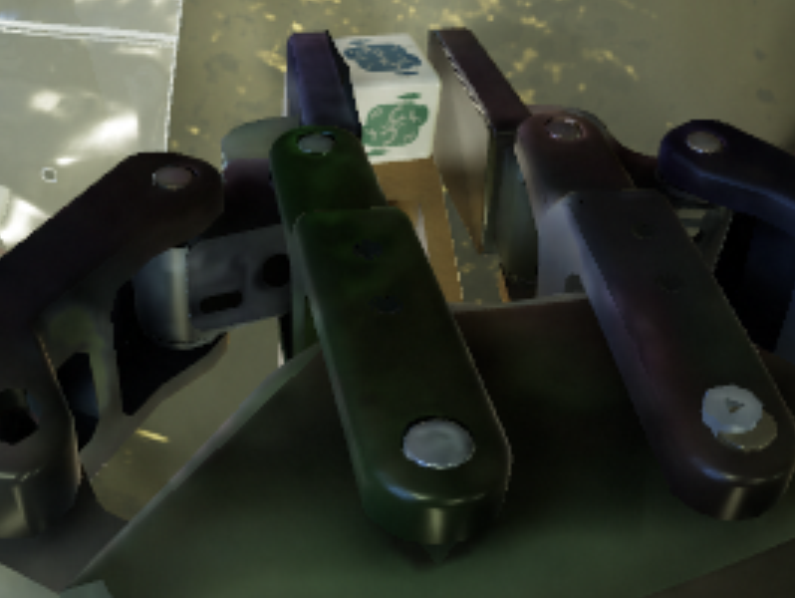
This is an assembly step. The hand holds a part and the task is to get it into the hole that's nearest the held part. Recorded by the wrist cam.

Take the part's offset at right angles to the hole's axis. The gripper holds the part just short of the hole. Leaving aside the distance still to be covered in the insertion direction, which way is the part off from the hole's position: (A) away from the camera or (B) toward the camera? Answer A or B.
B
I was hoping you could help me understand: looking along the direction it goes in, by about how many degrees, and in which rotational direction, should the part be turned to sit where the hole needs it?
13° clockwise
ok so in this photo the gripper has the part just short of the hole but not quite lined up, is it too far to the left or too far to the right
too far to the left
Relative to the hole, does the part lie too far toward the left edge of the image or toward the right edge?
It lies too far toward the left edge.
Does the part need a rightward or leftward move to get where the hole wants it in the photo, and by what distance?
Rightward, 2.1 mm
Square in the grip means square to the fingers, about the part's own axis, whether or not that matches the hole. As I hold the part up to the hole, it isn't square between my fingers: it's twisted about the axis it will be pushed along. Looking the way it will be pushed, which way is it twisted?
Counterclockwise
